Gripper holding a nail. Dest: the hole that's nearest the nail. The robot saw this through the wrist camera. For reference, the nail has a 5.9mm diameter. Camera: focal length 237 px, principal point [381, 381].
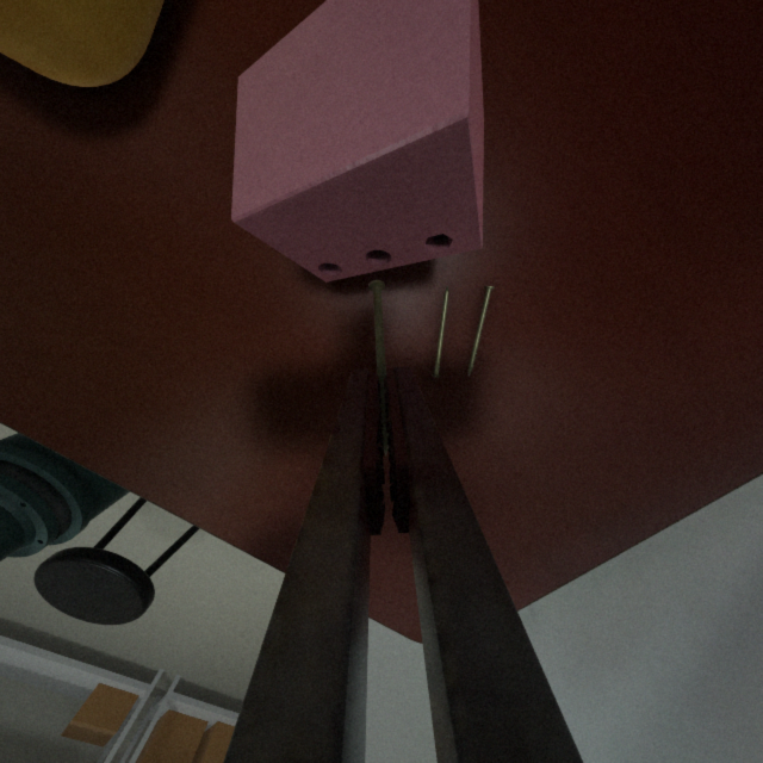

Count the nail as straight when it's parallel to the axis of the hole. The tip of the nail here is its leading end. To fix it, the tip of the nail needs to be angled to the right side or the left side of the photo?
It needs to be angled to the right side.
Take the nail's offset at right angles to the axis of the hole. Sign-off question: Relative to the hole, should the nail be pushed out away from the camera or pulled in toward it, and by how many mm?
Out away from the camera, 4.0 mm
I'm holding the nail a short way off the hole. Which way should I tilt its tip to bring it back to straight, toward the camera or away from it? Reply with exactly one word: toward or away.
toward
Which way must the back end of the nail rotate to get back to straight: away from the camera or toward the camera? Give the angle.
Away from the camera, 10°
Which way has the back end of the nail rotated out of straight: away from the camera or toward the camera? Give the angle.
Toward the camera, 10°
